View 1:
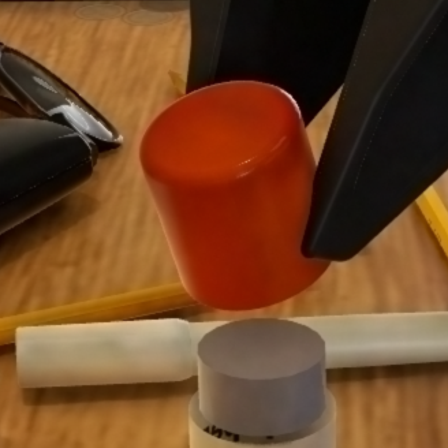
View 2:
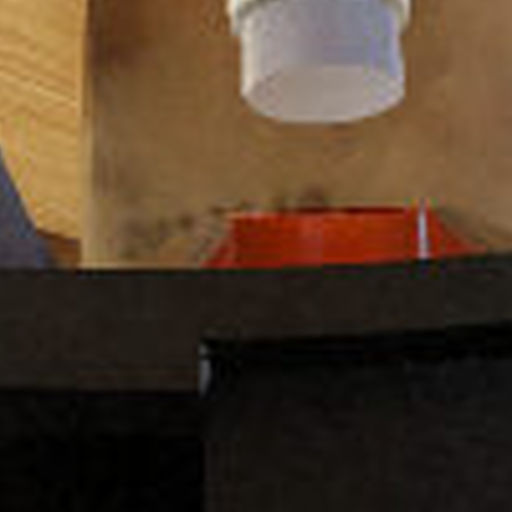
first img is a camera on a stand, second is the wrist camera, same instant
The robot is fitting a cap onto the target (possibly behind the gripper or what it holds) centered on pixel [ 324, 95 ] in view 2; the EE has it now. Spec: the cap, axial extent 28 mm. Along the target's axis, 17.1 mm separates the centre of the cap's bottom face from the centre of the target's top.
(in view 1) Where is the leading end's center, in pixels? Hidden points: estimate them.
(258, 256)
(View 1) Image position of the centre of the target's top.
(261, 347)
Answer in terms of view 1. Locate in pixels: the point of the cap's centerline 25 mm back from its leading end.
(218, 138)
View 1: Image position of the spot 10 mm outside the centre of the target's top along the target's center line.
(259, 295)
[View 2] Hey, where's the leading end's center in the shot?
(330, 211)
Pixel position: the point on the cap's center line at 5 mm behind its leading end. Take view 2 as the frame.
(331, 248)
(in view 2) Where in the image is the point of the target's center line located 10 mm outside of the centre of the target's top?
(328, 162)
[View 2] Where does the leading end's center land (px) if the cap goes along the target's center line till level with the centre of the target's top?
(324, 95)
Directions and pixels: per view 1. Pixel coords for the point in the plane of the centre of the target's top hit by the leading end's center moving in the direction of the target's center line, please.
(260, 347)
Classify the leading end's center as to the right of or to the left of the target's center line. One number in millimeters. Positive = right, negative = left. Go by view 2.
-0.1
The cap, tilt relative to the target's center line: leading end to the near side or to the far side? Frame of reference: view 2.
near side
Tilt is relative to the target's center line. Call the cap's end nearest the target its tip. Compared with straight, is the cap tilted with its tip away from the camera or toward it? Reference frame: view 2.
It's tilted with its tip toward the camera.
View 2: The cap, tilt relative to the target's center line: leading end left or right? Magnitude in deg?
right, 2 degrees
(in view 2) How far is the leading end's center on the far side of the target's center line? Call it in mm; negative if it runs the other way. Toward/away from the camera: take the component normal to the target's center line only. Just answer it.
0.0
